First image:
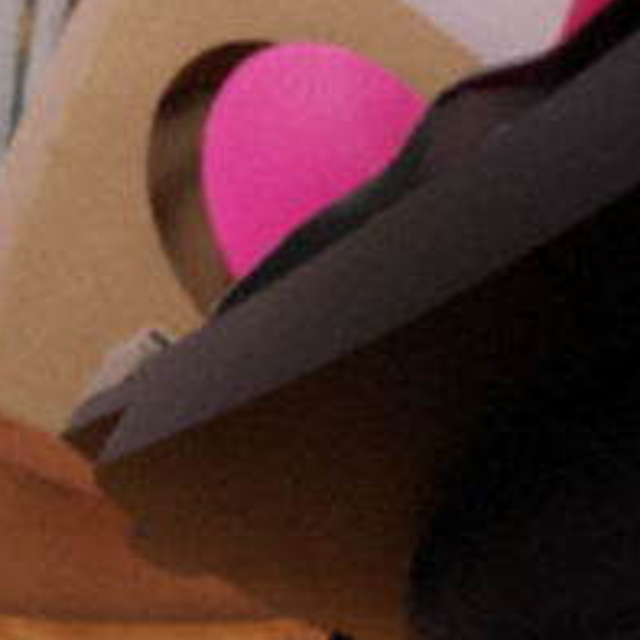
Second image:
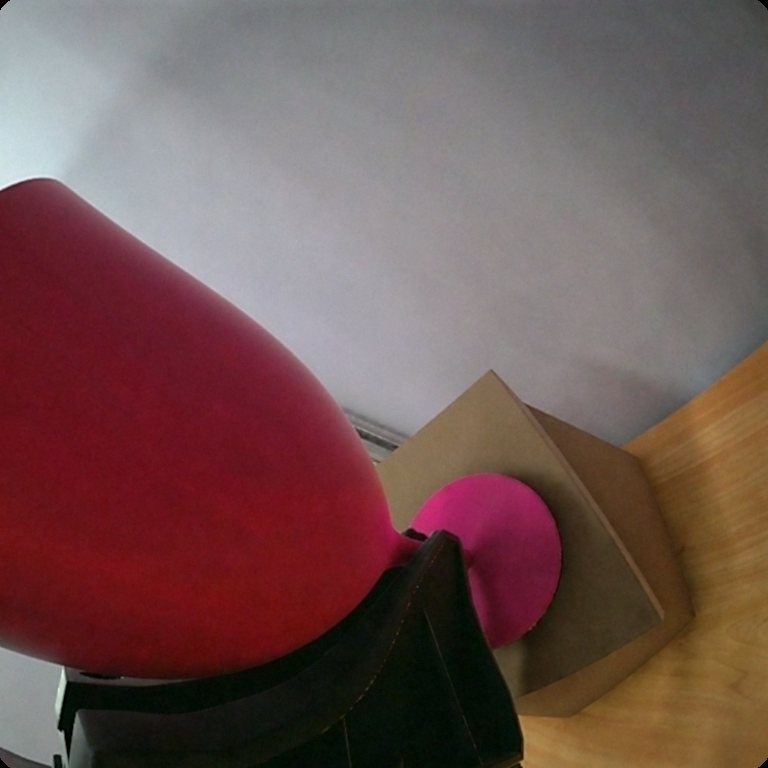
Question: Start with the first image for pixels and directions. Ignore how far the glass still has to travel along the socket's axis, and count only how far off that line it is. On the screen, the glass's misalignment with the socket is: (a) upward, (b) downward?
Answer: (b) downward
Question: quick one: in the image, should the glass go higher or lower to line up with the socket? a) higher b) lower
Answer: a
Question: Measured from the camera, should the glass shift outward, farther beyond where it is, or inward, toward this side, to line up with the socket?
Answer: Inward
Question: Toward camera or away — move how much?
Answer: 1 mm toward the camera.
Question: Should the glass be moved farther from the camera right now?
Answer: No
